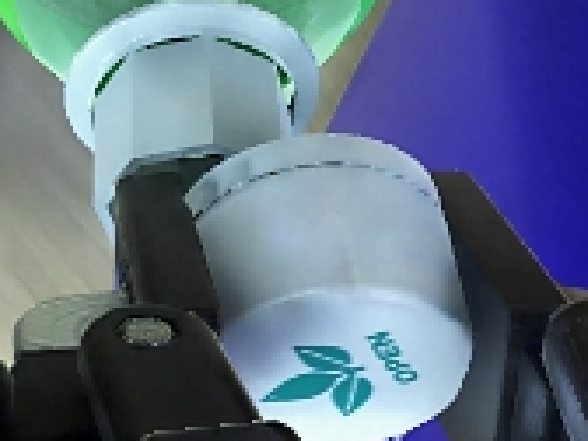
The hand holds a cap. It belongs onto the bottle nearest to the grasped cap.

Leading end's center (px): (302, 223)
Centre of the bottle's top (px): (197, 212)
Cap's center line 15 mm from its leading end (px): (323, 332)
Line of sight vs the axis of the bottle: 51°
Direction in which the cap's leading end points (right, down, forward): [-0.03, -0.75, 0.66]
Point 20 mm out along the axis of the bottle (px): (203, 354)
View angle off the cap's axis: 51°
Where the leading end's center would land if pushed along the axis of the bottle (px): (297, 177)
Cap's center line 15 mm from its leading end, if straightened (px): (314, 335)

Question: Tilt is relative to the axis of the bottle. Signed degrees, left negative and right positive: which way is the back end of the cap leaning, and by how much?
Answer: +3°

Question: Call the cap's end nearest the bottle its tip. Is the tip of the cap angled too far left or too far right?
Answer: Too far left

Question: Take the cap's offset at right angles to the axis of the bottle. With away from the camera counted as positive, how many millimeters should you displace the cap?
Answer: 5 mm

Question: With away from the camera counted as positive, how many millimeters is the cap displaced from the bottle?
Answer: -5 mm
